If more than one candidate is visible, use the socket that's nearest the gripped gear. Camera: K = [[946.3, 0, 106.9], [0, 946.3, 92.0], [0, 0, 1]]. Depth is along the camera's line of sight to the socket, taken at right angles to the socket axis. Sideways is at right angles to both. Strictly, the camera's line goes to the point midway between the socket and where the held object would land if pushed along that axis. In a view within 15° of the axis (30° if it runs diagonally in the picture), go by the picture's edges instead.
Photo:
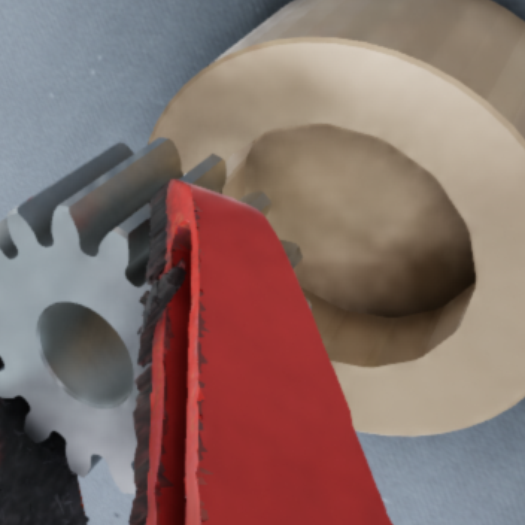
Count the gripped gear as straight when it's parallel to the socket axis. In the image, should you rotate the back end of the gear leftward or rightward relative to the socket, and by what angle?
Rightward, 3.8°
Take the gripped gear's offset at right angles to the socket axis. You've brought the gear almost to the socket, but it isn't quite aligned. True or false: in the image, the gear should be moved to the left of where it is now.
False
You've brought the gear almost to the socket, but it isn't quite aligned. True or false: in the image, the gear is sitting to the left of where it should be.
True
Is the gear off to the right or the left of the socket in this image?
The left
